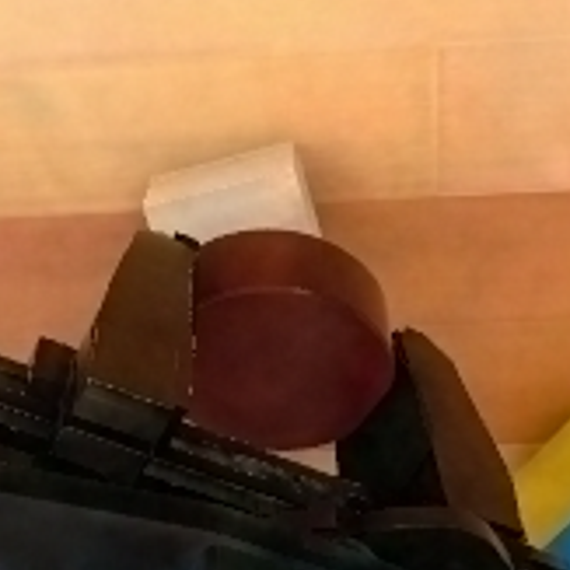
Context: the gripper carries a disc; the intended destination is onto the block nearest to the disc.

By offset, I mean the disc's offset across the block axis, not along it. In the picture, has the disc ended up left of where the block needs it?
No
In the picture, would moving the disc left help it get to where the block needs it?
Yes
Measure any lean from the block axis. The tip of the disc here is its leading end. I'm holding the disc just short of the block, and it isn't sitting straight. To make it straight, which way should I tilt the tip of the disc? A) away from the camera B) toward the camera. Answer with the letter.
A
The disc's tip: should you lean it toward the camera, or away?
away
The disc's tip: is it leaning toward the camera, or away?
toward
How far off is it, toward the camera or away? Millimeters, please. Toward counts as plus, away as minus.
-2 mm
